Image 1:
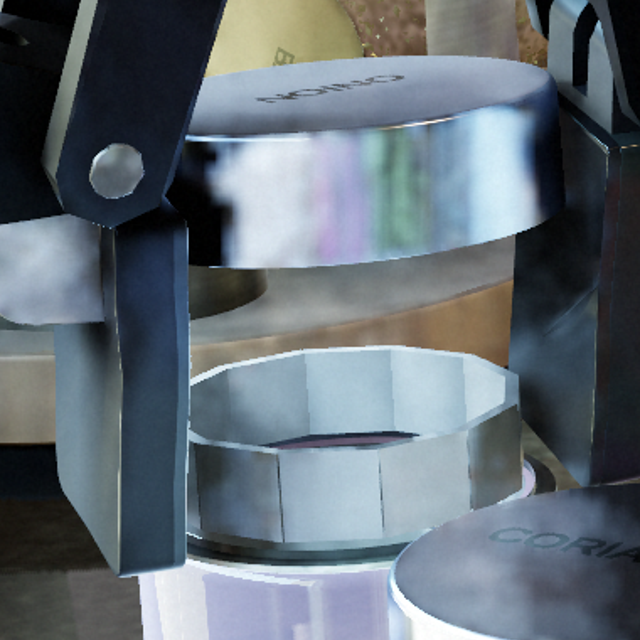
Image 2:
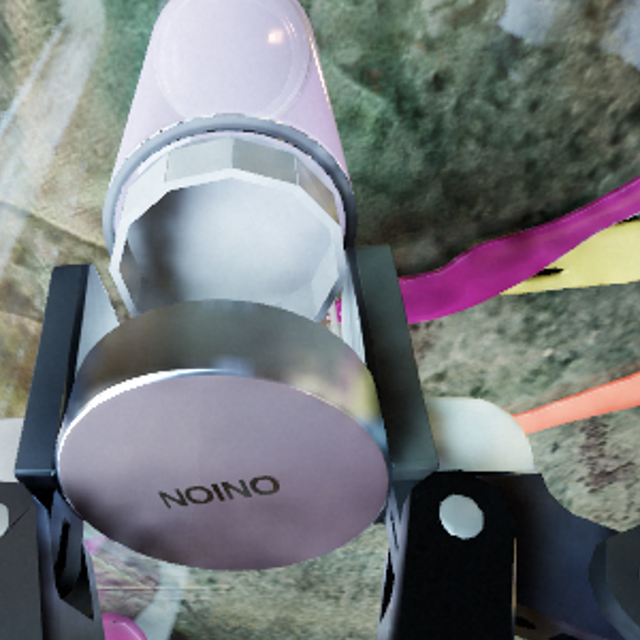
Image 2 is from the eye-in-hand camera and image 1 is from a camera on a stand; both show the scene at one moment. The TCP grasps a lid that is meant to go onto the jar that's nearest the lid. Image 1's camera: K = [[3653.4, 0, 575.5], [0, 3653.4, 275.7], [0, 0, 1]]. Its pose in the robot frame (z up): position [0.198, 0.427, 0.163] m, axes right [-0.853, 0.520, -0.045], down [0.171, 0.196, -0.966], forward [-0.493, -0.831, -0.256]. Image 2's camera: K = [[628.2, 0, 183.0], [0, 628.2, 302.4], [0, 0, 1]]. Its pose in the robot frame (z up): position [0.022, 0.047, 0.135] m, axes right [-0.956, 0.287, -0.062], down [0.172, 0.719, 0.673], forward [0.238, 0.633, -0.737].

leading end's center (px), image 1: (344, 219)
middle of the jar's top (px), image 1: (339, 396)
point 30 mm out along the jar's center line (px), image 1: (320, 107)
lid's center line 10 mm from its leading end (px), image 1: (334, 118)
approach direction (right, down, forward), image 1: [0.05, 0.97, 0.26]
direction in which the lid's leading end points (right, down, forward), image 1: [0.07, 0.97, 0.21]
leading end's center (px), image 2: (222, 414)
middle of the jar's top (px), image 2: (227, 273)
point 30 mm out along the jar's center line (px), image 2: (224, 428)
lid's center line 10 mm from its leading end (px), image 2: (220, 473)
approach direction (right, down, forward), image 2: [0.06, -0.67, 0.74]
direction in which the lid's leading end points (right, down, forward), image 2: [0.08, -0.64, 0.77]
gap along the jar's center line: 20.7 mm
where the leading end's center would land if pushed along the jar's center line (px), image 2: (224, 315)
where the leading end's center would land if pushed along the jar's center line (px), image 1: (356, 422)
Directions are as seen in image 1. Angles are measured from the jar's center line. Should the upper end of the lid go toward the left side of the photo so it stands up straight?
No
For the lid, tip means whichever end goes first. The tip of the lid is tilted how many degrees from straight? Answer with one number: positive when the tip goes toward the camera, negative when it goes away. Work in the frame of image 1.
+3°
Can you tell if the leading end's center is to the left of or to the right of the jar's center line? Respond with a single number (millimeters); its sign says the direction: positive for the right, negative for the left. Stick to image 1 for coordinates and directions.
1.6
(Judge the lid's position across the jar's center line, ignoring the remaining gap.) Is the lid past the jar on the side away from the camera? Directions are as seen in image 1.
No
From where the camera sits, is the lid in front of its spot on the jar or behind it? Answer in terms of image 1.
in front
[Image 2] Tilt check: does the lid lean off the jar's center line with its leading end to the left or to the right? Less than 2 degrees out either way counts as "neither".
neither
